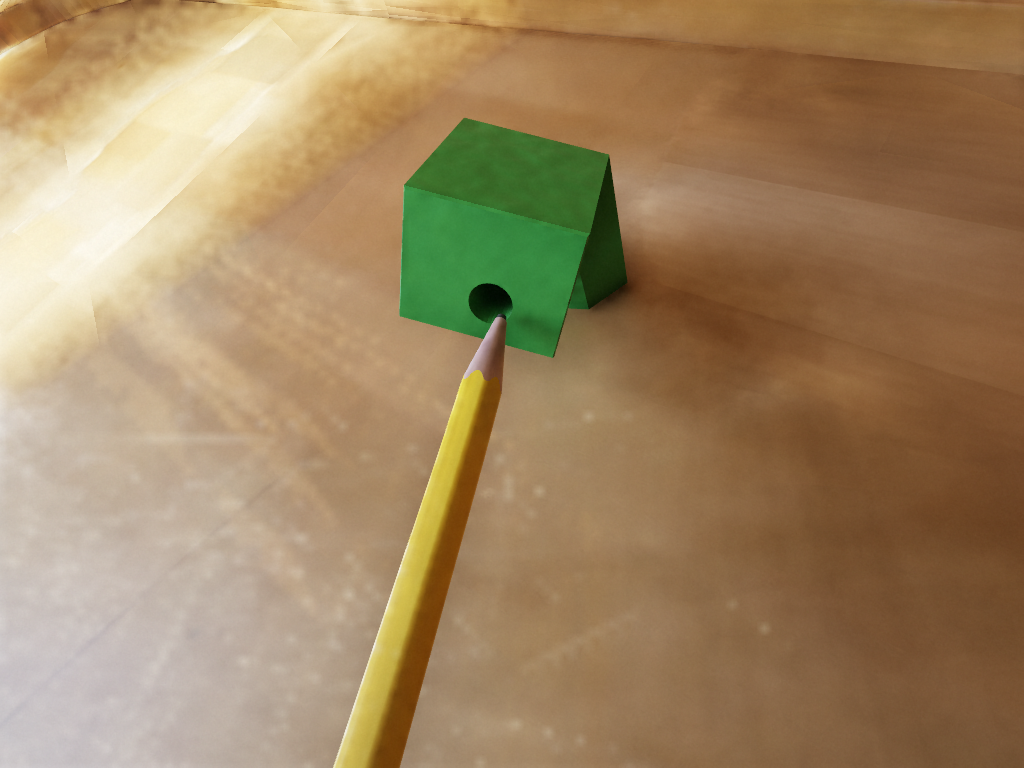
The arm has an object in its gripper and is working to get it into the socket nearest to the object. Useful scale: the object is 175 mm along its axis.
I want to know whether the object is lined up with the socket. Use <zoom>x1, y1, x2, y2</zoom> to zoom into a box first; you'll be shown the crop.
<zoom>400, 270, 580, 450</zoom>
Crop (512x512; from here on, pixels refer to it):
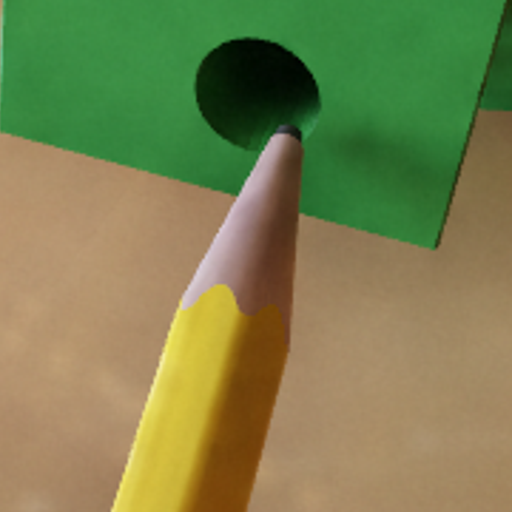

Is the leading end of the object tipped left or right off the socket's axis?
Left

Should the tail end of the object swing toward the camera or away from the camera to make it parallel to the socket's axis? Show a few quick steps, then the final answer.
Leading end at [291, 130]
20 mm back along its center line: [214, 384]
If it were straight, that would be at [208, 339]
The difference has a component of 44.6 px away from the camera
At about 12.78 px/mm, that's 44.6 / 12.78 = 3.5 mm
Its tail end leans asin(3.5 / 20) = 10° that way, so its leading end points toward the camera
Final answer: Toward

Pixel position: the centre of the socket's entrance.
[257, 97]

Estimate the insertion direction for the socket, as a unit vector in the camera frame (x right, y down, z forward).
[0.21, -0.65, 0.73]

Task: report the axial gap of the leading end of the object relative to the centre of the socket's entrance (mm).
1.7 mm

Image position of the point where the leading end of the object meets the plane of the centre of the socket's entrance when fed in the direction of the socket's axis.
[297, 114]

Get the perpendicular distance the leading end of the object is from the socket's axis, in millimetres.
2.8 mm
